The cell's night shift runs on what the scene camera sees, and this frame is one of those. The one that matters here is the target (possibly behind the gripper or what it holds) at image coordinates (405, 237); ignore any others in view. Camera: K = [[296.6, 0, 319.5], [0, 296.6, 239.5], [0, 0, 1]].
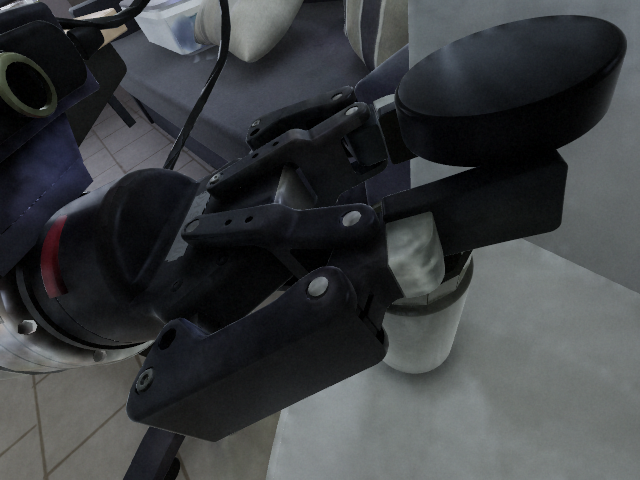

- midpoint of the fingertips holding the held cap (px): (527, 131)
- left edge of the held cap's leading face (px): (402, 127)
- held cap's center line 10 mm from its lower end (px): (491, 71)
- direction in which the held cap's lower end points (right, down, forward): [0.38, 0.63, 0.68]
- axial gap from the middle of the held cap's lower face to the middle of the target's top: 30.7 mm
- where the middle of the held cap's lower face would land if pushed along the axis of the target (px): (473, 194)
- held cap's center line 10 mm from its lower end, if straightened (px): (499, 71)
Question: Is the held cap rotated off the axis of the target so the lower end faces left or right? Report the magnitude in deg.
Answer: right, 9°
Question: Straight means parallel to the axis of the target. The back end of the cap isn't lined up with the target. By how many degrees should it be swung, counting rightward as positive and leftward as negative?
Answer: +9°
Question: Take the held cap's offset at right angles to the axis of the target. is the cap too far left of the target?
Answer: no
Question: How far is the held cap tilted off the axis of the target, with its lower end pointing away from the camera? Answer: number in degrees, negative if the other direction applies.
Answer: -2
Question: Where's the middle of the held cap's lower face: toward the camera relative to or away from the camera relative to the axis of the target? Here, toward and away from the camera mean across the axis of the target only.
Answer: away
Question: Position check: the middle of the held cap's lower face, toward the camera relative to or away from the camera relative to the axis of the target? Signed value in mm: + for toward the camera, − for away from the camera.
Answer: -20.5
